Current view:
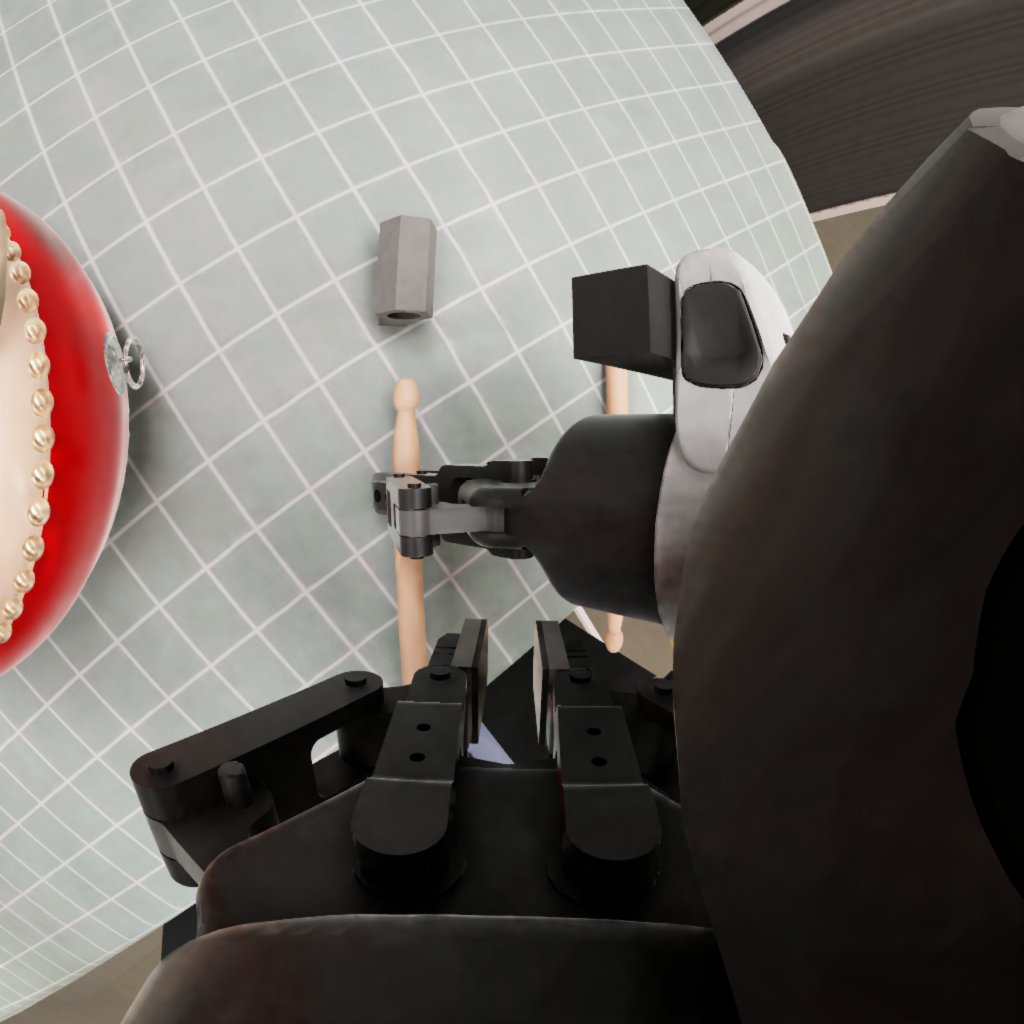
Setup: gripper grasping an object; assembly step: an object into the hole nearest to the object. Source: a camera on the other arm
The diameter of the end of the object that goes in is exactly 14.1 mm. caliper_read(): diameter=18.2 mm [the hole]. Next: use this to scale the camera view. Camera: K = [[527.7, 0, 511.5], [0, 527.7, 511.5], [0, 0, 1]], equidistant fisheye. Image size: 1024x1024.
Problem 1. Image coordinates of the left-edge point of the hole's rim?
(387, 315)
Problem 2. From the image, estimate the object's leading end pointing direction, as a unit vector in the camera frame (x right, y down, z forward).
[0.01, -0.99, -0.17]
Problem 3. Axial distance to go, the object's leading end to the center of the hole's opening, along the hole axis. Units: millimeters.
33.8 mm
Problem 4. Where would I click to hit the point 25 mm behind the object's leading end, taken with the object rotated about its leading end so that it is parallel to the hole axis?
(405, 424)
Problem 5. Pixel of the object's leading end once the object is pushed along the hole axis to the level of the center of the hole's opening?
(408, 315)
